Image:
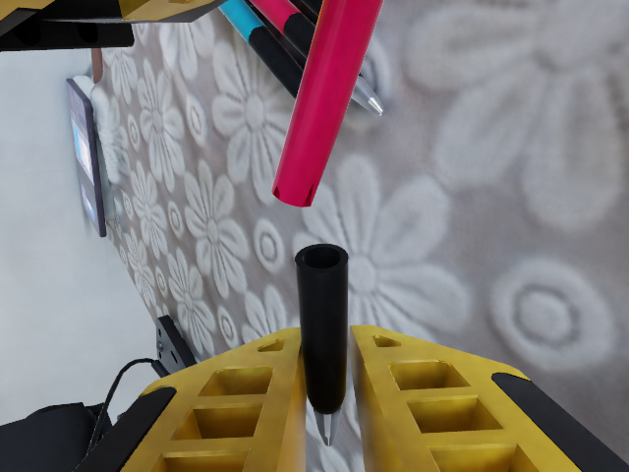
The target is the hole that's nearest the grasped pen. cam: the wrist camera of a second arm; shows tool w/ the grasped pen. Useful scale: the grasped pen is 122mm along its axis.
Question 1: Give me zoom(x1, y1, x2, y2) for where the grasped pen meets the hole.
zoom(150, 0, 460, 310)
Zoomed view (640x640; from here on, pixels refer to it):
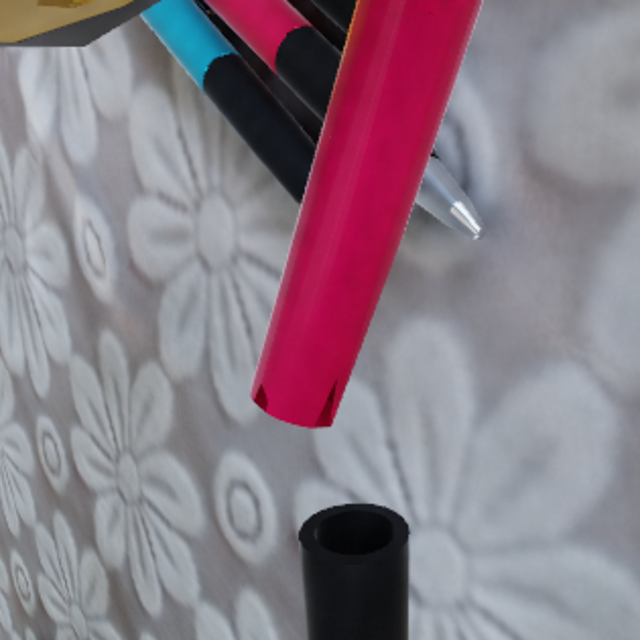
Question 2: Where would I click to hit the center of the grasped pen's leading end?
(295,404)
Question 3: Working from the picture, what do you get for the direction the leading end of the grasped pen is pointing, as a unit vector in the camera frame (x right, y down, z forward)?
[-0.30, 0.82, 0.48]
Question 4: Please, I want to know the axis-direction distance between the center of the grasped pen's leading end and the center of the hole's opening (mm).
13.9 mm
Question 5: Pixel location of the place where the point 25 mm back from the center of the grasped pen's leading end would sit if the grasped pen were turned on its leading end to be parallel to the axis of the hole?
(272,53)
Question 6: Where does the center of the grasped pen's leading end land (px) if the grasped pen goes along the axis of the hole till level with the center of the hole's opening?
(305,549)
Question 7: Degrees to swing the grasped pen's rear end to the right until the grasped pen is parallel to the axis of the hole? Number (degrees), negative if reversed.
-19
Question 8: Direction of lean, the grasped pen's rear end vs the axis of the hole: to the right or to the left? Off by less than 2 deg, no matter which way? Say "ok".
Right
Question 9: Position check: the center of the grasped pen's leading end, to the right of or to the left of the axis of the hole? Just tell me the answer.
Left
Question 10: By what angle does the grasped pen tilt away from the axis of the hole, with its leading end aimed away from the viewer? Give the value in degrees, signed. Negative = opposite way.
3
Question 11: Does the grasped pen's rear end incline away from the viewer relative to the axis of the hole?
No
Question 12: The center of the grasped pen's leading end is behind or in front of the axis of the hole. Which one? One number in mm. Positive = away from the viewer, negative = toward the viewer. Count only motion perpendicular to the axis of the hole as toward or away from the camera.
-2.6
